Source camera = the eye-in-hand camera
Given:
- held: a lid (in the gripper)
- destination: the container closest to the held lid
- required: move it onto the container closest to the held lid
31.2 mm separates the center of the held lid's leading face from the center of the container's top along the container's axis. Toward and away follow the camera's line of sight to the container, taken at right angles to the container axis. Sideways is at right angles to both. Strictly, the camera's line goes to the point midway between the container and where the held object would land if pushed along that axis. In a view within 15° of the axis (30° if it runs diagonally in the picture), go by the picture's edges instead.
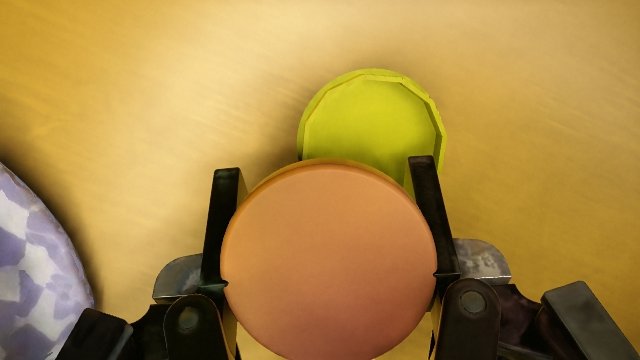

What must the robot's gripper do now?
Tilt the lid's back end 4 degrees right and 3 degrees farther from the camera, pivoting on its leading end. Move the lid 23.4 mm right and 13.3 mm closer to the camera. Then push it straight on.

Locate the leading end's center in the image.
(328, 256)

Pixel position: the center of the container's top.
(374, 148)

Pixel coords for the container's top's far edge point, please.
(401, 211)

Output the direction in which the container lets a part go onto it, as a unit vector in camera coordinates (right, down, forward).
[-0.05, -0.24, 0.97]

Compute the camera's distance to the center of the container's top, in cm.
14.8 cm

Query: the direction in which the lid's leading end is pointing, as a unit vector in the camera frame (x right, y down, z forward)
[0.04, -0.22, 0.97]

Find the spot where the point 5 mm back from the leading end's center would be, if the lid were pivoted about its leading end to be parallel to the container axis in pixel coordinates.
(329, 265)

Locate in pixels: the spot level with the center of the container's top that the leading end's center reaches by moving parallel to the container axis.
(321, 217)
